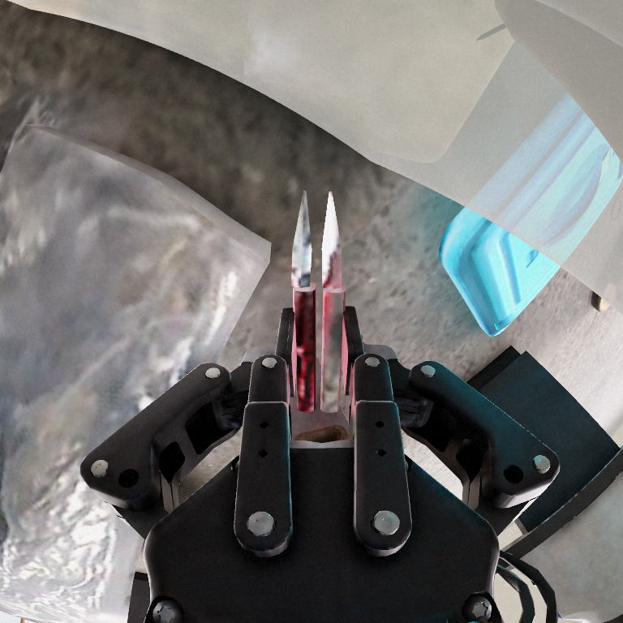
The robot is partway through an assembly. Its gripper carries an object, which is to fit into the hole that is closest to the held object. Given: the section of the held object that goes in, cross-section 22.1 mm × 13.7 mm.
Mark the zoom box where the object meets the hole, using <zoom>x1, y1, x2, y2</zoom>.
<zoom>190, 250, 470, 530</zoom>
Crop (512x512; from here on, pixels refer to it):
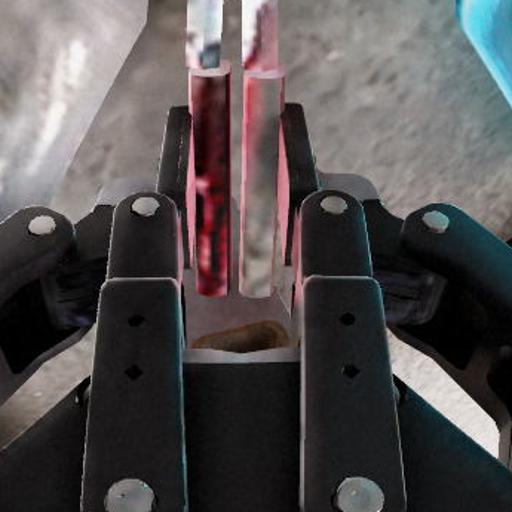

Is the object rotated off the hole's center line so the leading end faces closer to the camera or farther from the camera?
closer

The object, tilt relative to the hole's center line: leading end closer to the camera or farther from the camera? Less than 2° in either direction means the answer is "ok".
closer

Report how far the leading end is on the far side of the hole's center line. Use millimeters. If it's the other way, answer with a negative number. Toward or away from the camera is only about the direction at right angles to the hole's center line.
14.0

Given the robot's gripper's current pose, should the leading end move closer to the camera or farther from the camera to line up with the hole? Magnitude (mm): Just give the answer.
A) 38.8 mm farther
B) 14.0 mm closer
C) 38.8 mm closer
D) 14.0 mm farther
B

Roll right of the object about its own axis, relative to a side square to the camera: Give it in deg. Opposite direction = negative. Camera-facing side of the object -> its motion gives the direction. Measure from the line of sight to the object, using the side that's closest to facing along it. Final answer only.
0

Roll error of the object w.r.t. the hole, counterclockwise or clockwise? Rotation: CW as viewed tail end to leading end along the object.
clockwise

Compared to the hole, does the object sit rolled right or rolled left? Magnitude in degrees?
left, 18°

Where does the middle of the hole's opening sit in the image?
[243, 353]

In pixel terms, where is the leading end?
[235, 282]

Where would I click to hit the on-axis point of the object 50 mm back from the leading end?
[237, 120]

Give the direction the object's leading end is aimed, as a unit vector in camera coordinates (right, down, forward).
[0.00, 0.93, 0.37]

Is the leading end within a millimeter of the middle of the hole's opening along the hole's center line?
no

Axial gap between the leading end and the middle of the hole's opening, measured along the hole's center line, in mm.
15.6 mm

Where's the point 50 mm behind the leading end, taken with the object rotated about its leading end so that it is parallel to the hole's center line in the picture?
[237, 142]

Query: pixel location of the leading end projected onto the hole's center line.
[244, 322]
